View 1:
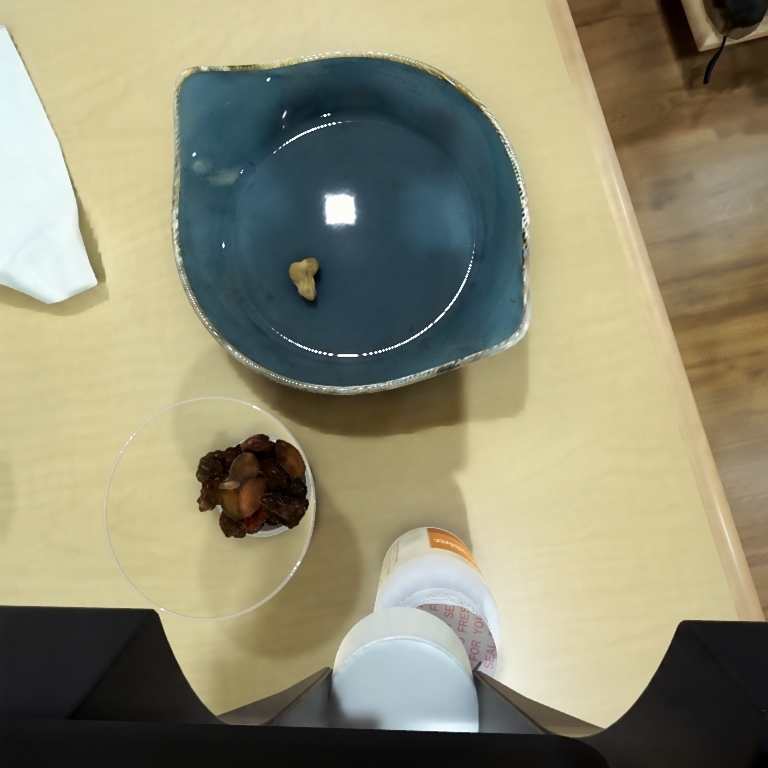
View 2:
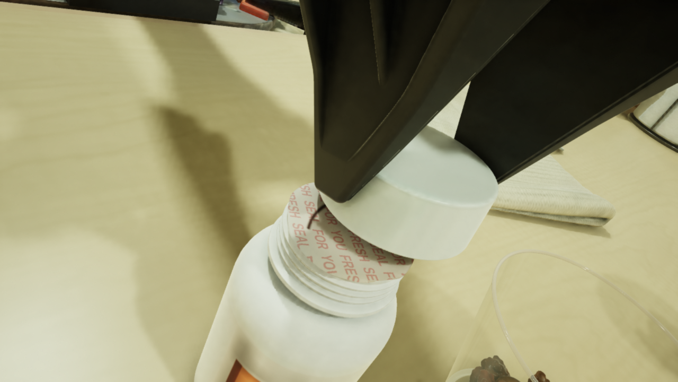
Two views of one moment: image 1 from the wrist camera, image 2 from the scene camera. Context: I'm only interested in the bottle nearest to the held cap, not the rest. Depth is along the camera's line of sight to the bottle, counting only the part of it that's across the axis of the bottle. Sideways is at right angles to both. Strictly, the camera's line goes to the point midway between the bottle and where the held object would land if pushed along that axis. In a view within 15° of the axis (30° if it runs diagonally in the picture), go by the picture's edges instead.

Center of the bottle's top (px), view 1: (440, 658)
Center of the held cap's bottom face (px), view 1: (402, 675)
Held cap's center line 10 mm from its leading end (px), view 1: (402, 697)
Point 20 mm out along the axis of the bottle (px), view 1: (445, 694)
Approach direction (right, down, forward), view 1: [0.06, 0.11, 0.99]
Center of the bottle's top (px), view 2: (353, 227)
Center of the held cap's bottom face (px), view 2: (394, 203)
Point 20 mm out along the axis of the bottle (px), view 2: (386, 169)
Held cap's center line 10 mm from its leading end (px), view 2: (408, 174)
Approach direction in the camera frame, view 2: [-0.37, 0.74, 0.56]
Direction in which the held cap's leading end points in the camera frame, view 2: [-0.31, 0.80, 0.52]
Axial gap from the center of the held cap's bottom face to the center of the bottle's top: 5.5 mm
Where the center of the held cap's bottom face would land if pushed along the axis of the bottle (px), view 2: (385, 217)
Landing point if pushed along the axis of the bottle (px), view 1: (402, 666)

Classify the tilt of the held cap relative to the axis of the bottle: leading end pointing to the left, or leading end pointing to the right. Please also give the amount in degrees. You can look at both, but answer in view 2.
5 degrees right

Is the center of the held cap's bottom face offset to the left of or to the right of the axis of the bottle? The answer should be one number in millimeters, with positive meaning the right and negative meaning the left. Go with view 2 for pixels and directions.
6.1

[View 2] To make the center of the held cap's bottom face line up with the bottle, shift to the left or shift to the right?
Left

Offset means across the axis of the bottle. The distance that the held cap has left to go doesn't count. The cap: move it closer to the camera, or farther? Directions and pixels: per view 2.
Closer

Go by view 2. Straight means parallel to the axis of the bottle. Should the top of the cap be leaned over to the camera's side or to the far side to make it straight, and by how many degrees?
To the camera's side, 2 degrees.

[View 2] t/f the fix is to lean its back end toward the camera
true
